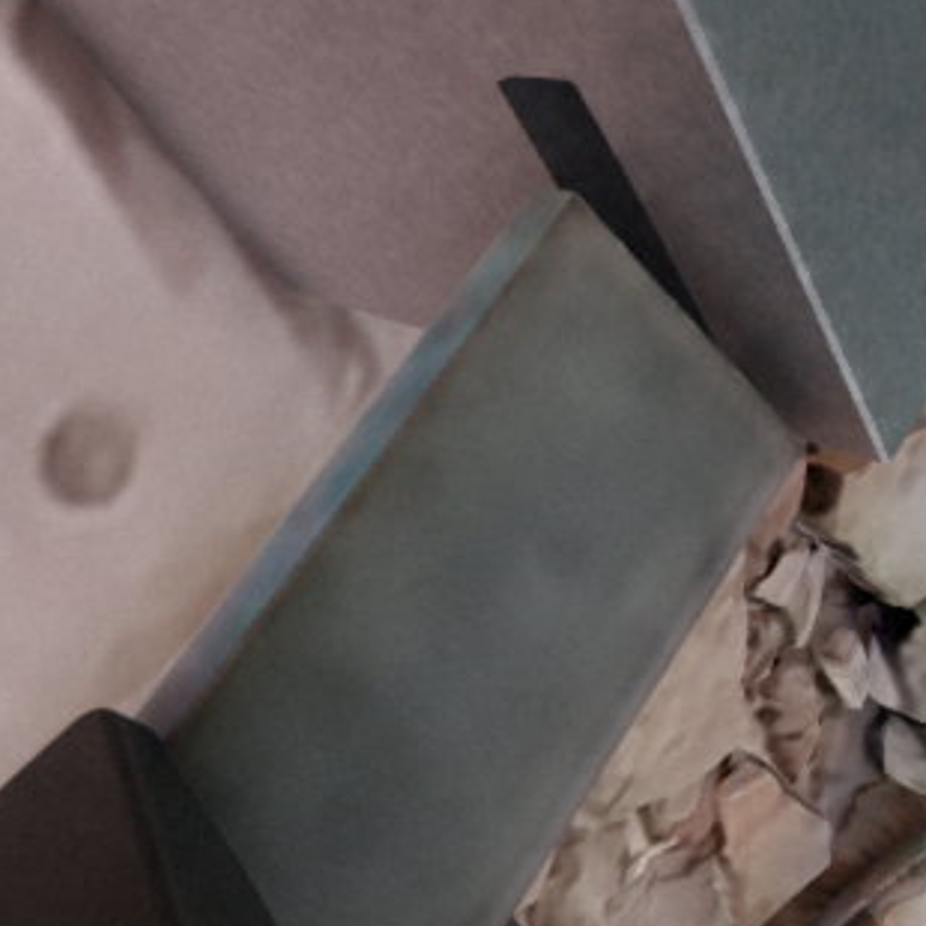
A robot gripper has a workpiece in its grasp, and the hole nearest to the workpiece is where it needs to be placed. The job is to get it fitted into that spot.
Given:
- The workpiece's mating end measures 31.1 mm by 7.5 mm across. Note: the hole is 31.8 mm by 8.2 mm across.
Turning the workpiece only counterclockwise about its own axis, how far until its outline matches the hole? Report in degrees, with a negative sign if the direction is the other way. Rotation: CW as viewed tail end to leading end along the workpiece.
-11
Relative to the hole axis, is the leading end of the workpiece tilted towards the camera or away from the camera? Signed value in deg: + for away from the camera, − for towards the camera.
-9
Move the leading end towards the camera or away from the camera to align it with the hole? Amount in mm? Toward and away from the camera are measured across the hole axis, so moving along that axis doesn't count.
0 mm
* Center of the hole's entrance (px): (623,239)
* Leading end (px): (677,320)
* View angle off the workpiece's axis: 73°
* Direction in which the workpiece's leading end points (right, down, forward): [0.55, -0.81, 0.20]
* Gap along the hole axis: 3 mm
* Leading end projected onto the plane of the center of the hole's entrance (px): (696,293)
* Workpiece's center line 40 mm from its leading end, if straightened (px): (356,779)
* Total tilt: 9°
